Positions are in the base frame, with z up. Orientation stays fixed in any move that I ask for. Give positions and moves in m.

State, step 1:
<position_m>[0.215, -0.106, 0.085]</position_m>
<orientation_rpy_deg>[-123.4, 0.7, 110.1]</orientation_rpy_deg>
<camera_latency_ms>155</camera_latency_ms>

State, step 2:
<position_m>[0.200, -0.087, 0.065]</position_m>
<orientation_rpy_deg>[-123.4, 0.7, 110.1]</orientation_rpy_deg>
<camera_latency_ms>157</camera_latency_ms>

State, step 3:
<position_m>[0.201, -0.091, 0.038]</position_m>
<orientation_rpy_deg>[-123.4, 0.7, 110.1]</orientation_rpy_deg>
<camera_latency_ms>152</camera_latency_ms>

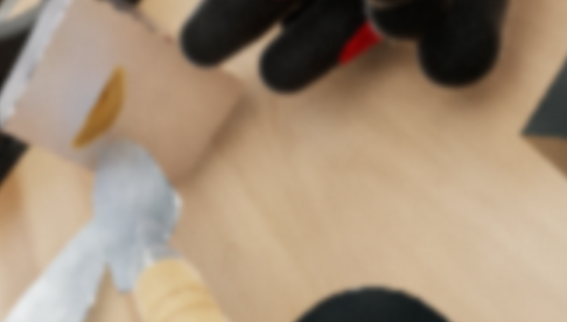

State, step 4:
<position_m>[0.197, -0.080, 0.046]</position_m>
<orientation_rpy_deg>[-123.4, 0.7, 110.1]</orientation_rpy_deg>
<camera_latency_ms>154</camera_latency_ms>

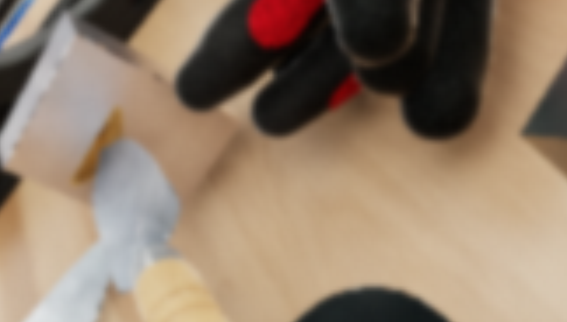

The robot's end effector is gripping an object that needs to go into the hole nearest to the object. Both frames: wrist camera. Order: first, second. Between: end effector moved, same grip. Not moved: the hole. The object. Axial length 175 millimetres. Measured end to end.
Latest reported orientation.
[-123.4, 0.7, 110.1]

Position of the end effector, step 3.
[0.201, -0.091, 0.038]

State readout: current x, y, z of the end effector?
[0.197, -0.080, 0.046]
